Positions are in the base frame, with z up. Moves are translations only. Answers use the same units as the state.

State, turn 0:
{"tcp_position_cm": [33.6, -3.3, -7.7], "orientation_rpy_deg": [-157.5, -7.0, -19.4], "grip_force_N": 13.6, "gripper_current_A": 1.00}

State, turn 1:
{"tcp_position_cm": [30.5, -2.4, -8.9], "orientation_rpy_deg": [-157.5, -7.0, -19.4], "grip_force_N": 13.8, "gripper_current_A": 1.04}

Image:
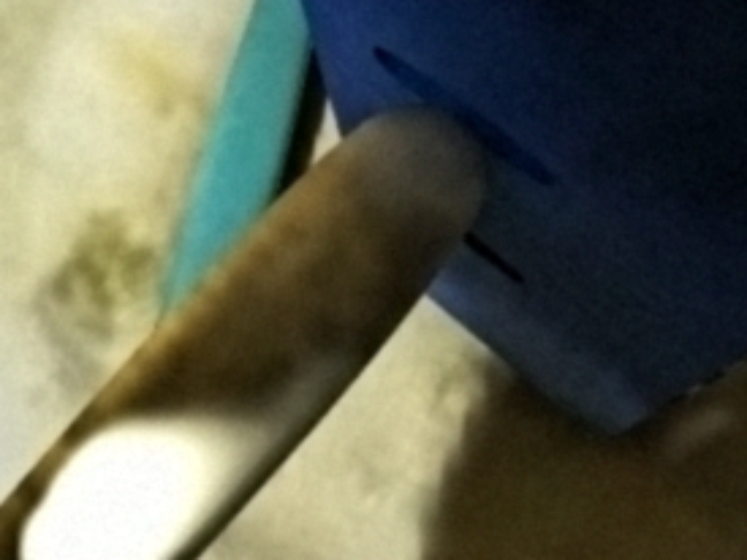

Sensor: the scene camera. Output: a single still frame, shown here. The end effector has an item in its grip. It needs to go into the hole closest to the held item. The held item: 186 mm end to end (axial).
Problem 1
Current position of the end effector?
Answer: [30.5, -2.4, -8.9]

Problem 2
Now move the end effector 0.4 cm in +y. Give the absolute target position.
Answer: [30.5, -2.0, -8.9]

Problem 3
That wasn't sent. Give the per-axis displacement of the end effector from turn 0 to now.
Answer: [-3.1, 0.9, -1.2]
